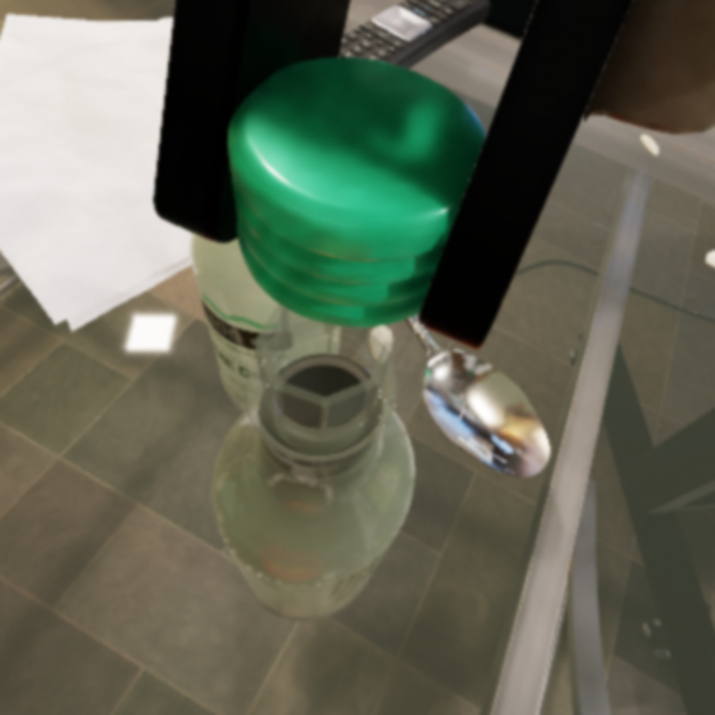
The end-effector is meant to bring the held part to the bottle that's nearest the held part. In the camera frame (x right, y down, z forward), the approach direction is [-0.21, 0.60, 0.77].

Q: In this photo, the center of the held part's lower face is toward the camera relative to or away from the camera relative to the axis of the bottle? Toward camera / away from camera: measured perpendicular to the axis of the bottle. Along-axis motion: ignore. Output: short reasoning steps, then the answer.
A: Leading end at [355, 238], bottle at [326, 341]
Gap along the axis ≈ 24.0 mm
Pushed straight on, it lands at [344, 336]
Its miss has a component of 6.4 px away from the camera
Scale that way ≈ 5.81 px/mm
Offset = 6.4 / 5.81 = 1.1 mm
So: away
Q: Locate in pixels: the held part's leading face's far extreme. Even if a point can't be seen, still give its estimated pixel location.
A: [361, 165]
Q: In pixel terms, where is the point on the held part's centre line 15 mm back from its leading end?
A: [367, 141]
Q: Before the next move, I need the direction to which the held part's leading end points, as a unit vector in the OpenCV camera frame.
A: [-0.21, 0.61, 0.76]
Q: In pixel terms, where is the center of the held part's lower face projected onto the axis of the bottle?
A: [333, 243]
